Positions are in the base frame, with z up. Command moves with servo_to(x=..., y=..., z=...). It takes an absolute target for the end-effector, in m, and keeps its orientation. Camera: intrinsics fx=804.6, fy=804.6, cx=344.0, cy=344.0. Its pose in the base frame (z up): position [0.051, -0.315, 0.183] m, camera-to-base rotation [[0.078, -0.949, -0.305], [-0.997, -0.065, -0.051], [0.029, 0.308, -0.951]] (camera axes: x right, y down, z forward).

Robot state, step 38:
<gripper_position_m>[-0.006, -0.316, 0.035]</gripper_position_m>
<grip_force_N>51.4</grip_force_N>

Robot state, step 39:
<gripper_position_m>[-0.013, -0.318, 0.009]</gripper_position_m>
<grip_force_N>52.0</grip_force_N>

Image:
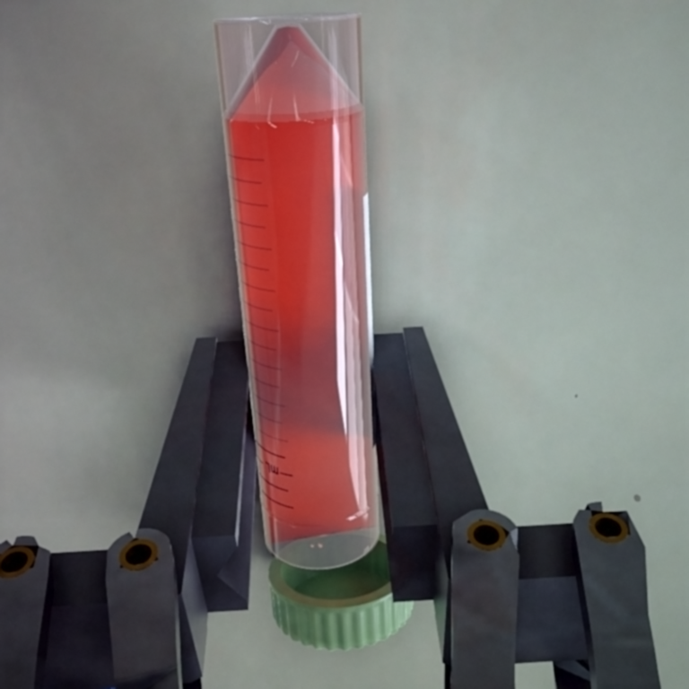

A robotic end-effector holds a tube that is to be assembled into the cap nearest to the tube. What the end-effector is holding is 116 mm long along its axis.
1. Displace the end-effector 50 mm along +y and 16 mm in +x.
servo_to(x=0.003, y=-0.268, z=0.009)

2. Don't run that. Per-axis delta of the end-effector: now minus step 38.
[-0.007, -0.002, -0.026]

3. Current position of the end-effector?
[-0.013, -0.318, 0.009]
